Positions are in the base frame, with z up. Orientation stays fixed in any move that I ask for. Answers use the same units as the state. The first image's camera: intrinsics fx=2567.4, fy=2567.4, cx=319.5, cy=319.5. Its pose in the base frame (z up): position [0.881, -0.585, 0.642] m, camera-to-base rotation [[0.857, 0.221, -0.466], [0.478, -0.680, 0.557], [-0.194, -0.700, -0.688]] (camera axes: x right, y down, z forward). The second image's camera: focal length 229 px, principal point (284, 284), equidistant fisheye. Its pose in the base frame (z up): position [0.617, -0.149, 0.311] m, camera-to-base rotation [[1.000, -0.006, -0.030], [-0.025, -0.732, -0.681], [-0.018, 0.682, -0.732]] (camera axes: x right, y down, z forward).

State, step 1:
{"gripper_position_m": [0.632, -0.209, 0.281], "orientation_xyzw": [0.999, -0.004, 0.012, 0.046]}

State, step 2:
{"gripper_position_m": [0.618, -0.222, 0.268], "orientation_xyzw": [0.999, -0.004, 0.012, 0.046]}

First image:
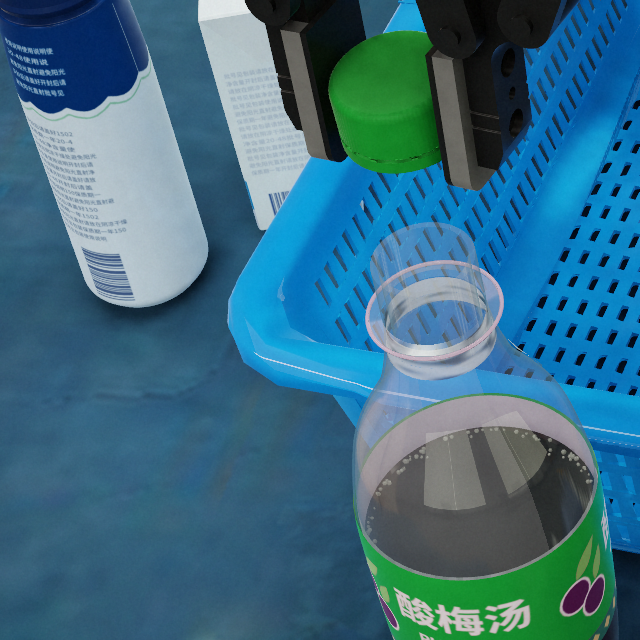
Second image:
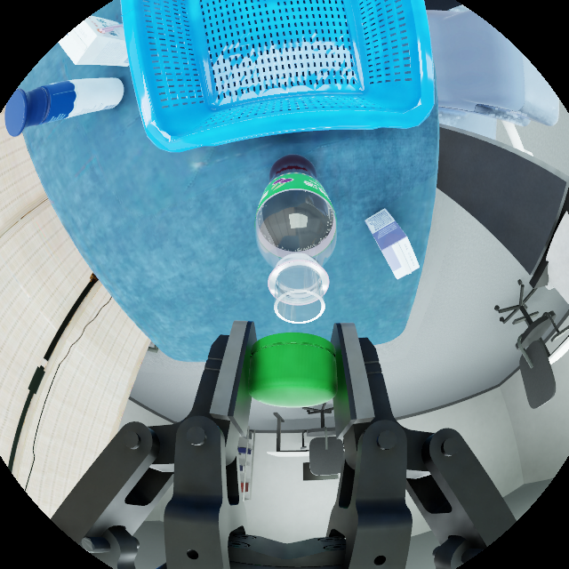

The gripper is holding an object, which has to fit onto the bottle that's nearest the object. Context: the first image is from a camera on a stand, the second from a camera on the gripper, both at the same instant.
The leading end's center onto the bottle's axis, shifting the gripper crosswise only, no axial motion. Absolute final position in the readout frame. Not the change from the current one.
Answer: [0.621, -0.232, 0.268]

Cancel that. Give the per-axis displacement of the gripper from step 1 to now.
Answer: [-0.014, -0.013, -0.013]

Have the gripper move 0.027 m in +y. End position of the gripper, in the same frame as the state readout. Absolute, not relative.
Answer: [0.618, -0.195, 0.268]

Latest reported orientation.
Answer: [0.999, -0.004, 0.012, 0.046]
